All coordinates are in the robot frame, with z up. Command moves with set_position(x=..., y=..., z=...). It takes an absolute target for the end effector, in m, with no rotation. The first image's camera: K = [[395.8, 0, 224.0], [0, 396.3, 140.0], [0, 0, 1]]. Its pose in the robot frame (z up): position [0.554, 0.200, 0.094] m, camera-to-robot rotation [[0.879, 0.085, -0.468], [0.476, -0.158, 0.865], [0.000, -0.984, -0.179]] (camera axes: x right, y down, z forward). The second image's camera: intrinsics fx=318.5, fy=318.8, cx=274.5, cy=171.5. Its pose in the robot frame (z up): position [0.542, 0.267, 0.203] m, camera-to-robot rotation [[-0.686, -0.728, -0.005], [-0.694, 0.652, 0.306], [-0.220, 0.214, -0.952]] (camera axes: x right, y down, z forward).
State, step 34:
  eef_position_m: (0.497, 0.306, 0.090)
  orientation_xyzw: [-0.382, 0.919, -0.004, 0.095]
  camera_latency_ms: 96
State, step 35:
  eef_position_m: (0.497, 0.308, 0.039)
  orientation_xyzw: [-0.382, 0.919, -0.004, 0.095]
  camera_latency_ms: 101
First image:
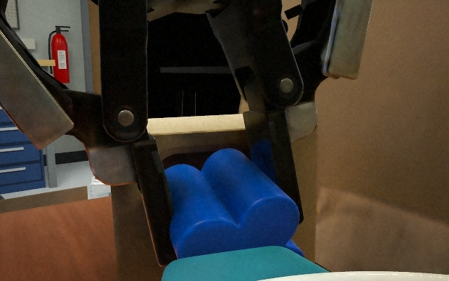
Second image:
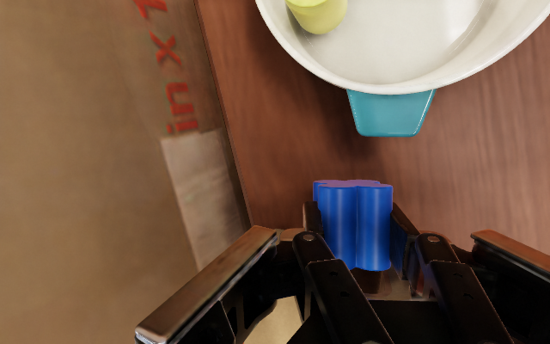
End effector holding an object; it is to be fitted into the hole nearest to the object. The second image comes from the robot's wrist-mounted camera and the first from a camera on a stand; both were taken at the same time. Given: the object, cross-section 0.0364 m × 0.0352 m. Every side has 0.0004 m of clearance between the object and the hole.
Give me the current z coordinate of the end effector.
0.039 m

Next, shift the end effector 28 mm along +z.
set_position(x=0.497, y=0.308, z=0.067)

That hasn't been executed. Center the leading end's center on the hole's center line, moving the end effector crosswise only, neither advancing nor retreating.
set_position(x=0.497, y=0.308, z=0.037)
